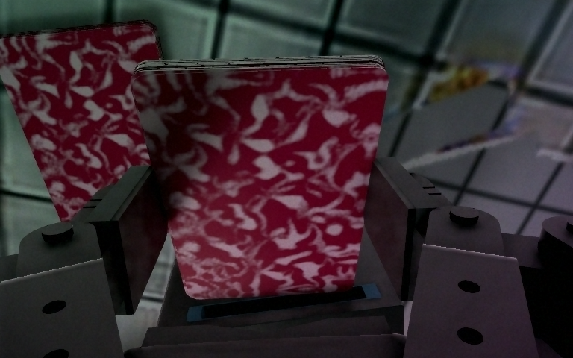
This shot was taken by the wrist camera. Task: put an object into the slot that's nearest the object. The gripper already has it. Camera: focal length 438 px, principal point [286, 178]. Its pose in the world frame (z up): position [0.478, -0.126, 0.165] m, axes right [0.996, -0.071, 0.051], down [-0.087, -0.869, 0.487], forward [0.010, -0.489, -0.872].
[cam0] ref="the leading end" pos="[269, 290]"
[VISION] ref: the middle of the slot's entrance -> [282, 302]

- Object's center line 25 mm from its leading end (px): [268, 245]
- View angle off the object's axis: 34°
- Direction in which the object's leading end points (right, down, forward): [0.00, 0.74, 0.67]
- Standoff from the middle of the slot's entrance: 6.4 mm
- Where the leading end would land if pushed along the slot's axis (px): [272, 303]
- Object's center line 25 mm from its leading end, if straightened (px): [259, 234]
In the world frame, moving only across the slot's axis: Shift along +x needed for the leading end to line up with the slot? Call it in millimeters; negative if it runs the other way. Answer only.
3.8
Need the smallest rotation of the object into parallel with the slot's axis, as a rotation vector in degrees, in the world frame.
[-13, -1, 6]
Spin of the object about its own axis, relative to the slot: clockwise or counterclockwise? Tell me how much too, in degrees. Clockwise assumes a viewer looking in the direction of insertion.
0°
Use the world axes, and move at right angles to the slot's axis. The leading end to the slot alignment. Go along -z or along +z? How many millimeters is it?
0.1 mm +z
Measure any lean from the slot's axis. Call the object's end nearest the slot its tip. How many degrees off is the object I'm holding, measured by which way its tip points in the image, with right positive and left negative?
-5°
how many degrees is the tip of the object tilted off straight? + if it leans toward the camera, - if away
-14°
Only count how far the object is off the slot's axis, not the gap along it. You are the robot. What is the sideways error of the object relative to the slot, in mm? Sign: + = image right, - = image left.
-3.8 mm
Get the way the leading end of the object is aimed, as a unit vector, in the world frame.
[-0.06, -0.97, -0.23]
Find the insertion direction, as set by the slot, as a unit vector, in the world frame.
[0.05, -1.00, 0.00]
